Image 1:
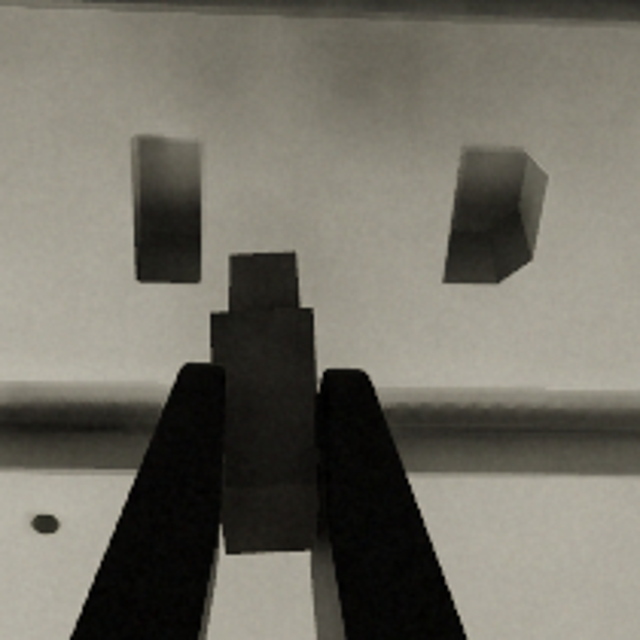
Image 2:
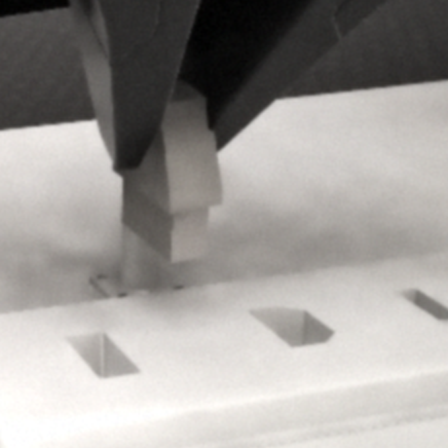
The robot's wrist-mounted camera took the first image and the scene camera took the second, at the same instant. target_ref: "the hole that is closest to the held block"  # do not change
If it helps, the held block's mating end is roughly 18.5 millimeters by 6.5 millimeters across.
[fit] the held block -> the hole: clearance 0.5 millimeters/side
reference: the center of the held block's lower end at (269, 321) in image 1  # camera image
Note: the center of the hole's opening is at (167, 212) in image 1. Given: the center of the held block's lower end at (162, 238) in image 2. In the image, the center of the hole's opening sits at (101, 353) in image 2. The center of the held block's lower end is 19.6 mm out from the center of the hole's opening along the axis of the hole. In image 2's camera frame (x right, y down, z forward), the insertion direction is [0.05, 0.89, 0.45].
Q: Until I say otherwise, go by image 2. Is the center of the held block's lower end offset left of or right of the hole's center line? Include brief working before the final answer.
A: Leading end at (162, 238), hole at (101, 353)
Gap along the axis ≈ 19.6 mm
Pushed straight in, it lands at (159, 343)
Its miss has a component of 58.0 px right
Scale that way ≈ 5.69 px/mm
Offset = 58.0 / 5.69 = 10.2 mm
=> Right

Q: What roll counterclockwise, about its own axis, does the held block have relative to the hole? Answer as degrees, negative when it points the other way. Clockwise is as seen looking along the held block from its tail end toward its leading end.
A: 6

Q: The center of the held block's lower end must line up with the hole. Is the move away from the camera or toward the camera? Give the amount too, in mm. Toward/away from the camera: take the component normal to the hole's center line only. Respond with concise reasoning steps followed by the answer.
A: Image 2: leading end at (162, 238), hole at (101, 353)
Image 1: leading end at (269, 321), hole at (167, 212)
Let g be the gap along the axis, d the offset away from image 2's camera, and s the offset to the right in image 2
s ≈ 10.2 mm
In image 2 it looks 19.6 mm out along the axis: 0.91 g + 0.4 d - 0.01 s = 19.6
In image 1 it looks 10.1 mm out along the axis: 0.56 g - 0.79 d + 0.24 s = 10.1
Solving: g = 19.8 mm, d = 4.3 mm
=> Toward, 4.3 mm

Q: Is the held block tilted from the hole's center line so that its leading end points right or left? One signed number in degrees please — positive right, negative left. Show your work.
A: Leading end at (162, 238)
20 mm back along its center line: (168, 126)
If it were straight, that would be at (164, 122)
The difference has a component of 3.3 px right
At about 6.17 px/mm, that's 3.3 / 6.17 = 0.5 mm
Its tail end leans asin(0.5 / 20) = 1° that way, so its leading end points left
=> -1

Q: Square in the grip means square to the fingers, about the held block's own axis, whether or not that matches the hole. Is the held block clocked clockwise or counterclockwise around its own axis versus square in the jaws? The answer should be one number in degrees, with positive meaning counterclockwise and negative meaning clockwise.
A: 7

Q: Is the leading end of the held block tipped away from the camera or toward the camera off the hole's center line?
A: Away
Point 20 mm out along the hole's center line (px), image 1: (160, 324)
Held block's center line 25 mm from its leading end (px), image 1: (270, 513)
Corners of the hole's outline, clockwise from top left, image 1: (130, 135), (201, 137), (201, 283), (136, 282)
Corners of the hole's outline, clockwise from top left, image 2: (63, 335), (103, 330), (142, 371), (100, 378)
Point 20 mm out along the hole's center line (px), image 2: (101, 245)
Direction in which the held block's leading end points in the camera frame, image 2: [0.03, 0.85, 0.53]
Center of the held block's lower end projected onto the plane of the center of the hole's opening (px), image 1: (266, 212)

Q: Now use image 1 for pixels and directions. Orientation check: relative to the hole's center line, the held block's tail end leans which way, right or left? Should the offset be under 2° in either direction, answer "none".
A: none
